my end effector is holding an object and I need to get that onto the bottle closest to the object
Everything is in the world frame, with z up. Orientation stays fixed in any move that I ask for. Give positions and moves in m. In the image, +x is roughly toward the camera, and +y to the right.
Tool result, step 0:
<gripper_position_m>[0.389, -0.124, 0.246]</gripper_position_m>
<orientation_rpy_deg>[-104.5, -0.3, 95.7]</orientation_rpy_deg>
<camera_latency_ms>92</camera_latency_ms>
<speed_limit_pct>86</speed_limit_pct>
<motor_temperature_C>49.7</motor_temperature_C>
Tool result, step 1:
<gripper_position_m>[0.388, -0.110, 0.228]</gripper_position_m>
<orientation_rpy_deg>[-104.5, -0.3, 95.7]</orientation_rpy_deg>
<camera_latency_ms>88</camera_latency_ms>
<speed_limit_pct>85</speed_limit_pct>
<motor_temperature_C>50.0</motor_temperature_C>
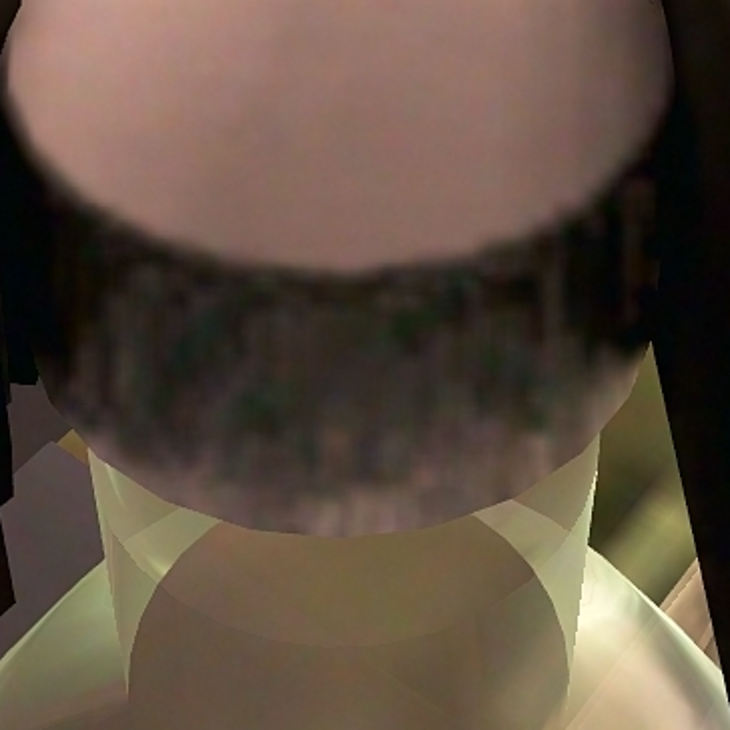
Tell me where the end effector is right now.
[0.388, -0.110, 0.228]
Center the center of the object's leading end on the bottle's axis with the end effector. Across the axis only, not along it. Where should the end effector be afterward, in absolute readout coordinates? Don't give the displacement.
[0.388, -0.110, 0.228]
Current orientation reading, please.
[-104.5, -0.3, 95.7]
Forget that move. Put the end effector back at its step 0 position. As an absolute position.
[0.389, -0.124, 0.246]
